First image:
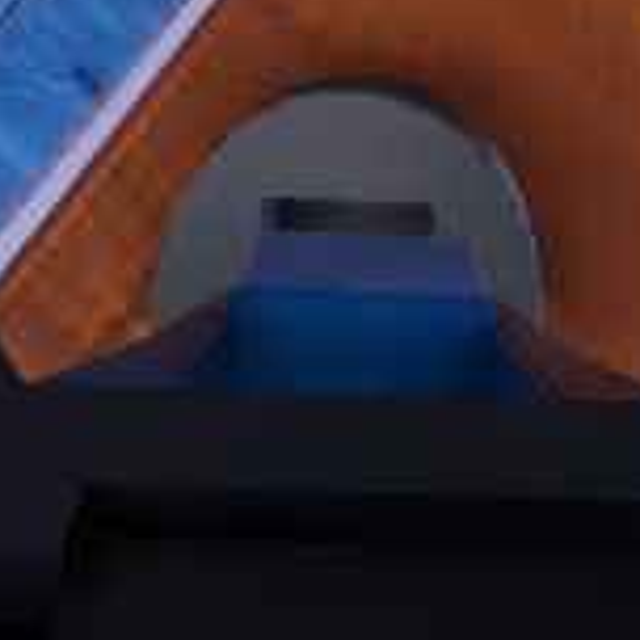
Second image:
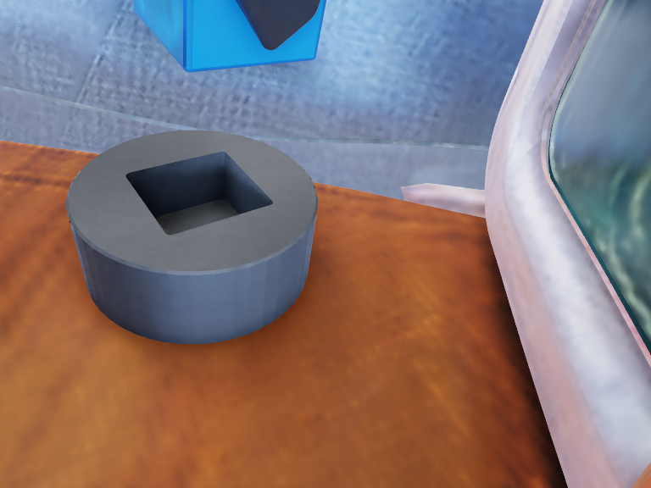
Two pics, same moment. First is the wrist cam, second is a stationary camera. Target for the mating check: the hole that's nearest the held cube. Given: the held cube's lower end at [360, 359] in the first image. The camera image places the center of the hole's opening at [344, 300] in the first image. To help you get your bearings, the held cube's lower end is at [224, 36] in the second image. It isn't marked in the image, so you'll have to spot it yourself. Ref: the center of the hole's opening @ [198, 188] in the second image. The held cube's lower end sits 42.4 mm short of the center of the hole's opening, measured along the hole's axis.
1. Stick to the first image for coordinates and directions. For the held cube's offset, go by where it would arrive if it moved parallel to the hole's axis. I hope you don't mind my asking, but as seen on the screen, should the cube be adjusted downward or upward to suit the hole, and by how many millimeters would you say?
Downward, 4 mm

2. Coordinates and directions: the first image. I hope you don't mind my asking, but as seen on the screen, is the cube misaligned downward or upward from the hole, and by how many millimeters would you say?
Upward, 4 mm

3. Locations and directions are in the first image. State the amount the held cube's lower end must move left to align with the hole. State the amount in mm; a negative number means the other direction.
6

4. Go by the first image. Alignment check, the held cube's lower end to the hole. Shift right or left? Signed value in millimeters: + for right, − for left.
-6

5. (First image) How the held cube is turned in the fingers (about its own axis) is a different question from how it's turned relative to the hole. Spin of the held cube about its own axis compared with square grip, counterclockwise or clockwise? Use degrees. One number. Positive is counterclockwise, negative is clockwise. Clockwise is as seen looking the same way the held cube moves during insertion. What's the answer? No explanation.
-1

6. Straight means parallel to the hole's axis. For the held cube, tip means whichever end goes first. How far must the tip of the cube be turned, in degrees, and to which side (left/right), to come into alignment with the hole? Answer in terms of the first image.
4 degrees, right

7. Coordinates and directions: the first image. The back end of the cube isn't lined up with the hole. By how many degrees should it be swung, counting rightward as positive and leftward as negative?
-4°

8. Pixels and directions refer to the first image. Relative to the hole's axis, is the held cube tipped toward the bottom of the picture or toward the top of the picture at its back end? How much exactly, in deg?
Up, 1°

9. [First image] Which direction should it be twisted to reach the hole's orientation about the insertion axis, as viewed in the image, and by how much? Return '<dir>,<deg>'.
counterclockwise,2
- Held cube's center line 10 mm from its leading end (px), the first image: [359, 385]
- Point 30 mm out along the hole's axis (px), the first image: [322, 363]
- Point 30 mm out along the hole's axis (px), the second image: [194, 82]
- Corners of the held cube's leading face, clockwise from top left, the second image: [132, 11], [254, 7], [317, 61], [184, 75]
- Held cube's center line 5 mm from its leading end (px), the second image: [225, 12]
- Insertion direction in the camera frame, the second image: [-0.13, 0.75, 0.65]
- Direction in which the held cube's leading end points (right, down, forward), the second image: [-0.19, 0.71, 0.68]
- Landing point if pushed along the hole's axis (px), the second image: [224, 196]
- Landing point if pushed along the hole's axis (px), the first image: [382, 271]

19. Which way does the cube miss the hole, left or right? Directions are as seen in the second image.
right

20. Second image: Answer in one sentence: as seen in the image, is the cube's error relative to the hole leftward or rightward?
Its error is rightward.

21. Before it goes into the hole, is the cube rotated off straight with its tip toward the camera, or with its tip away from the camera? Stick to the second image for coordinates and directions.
It's rotated with its tip away from the camera.

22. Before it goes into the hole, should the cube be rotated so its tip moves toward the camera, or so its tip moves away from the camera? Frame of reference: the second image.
It should be rotated so its tip moves toward the camera.

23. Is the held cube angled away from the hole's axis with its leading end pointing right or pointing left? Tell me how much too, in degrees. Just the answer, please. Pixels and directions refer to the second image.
Left, 3°
